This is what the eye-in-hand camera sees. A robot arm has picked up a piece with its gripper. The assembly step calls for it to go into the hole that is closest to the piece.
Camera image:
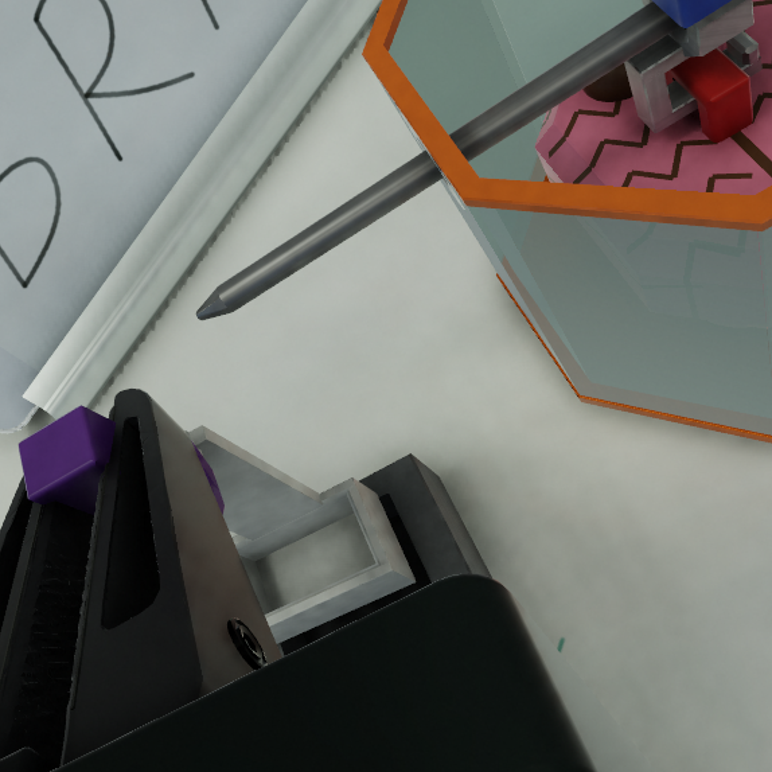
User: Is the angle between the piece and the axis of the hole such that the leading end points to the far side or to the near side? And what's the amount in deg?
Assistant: Far side, 0.8°
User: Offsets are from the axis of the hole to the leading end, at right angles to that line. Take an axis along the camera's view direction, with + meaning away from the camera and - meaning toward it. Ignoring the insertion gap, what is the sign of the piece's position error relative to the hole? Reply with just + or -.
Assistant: +
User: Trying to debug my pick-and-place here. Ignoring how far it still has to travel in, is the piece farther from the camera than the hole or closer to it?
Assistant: Farther
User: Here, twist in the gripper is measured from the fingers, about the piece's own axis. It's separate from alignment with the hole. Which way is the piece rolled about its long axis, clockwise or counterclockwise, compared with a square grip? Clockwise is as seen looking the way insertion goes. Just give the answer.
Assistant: Clockwise
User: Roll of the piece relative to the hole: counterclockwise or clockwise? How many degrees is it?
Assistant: Clockwise, 1.1°
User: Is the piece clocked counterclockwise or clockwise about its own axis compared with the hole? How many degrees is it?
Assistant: Clockwise, 1.1°
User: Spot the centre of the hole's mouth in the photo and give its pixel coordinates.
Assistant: (337, 575)
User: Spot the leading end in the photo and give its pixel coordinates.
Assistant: (326, 568)
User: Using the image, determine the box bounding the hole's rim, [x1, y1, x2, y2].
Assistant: [251, 490, 435, 660]
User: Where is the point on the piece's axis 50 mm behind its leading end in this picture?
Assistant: (228, 526)
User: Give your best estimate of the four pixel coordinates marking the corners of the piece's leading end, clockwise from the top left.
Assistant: (245, 556), (376, 492), (416, 582), (275, 644)
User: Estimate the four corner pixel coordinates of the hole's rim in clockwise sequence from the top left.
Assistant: (251, 561), (387, 490), (435, 590), (286, 660)
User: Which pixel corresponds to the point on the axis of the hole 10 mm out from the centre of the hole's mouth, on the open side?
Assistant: (320, 567)
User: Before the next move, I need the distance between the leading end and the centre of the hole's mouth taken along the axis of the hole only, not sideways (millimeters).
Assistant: 2.8 mm
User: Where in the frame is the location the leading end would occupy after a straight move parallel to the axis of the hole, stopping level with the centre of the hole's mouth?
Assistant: (330, 570)
